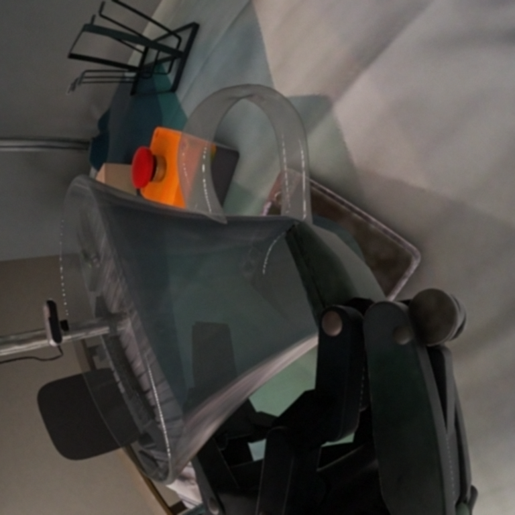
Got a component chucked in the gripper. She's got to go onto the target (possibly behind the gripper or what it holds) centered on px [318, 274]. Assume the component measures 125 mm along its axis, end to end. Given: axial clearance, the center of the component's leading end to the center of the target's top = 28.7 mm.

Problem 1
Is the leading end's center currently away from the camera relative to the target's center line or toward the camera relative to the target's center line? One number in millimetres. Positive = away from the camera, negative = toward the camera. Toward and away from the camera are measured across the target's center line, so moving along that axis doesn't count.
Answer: -12
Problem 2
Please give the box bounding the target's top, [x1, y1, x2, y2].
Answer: [248, 178, 417, 366]
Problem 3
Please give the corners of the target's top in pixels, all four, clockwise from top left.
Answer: (298, 178), (417, 258), (332, 366), (248, 283)
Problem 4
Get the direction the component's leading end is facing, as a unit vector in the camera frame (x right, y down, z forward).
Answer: [0.65, -0.10, 0.76]
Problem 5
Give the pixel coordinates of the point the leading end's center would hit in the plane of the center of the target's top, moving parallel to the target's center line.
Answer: (332, 268)
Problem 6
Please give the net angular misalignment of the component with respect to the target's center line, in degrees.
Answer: 1°
